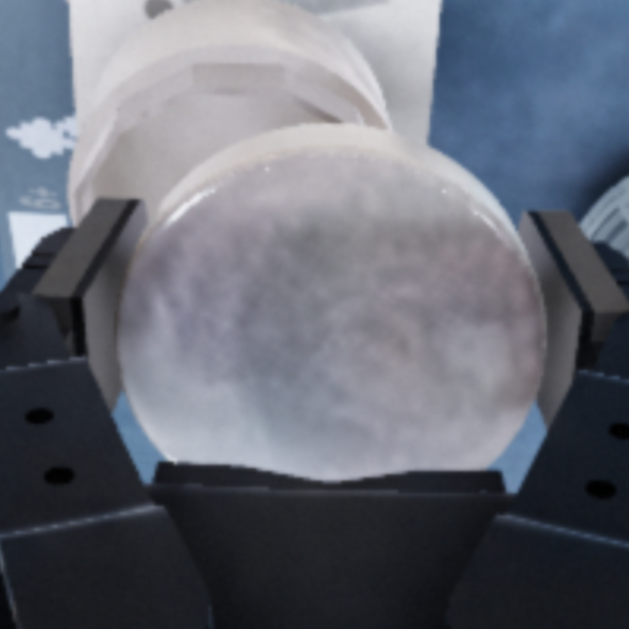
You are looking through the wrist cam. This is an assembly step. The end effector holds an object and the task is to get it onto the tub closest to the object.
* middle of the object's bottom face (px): (330, 316)
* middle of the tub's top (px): (235, 235)
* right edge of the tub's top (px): (401, 227)
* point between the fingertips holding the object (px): (332, 269)
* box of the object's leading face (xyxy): [129, 121, 532, 479]
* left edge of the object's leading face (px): (130, 318)
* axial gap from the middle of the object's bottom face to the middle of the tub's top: 18.5 mm
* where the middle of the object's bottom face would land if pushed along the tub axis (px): (322, 247)
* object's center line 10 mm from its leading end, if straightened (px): (336, 359)
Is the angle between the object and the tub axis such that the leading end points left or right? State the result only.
right
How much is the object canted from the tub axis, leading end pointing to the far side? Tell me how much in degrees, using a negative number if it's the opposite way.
9
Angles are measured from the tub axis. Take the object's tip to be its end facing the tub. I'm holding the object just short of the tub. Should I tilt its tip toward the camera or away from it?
Toward the camera.
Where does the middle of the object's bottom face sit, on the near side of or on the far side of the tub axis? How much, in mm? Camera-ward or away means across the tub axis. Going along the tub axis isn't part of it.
far side, 3.0 mm
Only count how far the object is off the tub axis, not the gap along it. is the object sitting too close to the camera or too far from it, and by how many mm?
too far from the camera, 3.0 mm
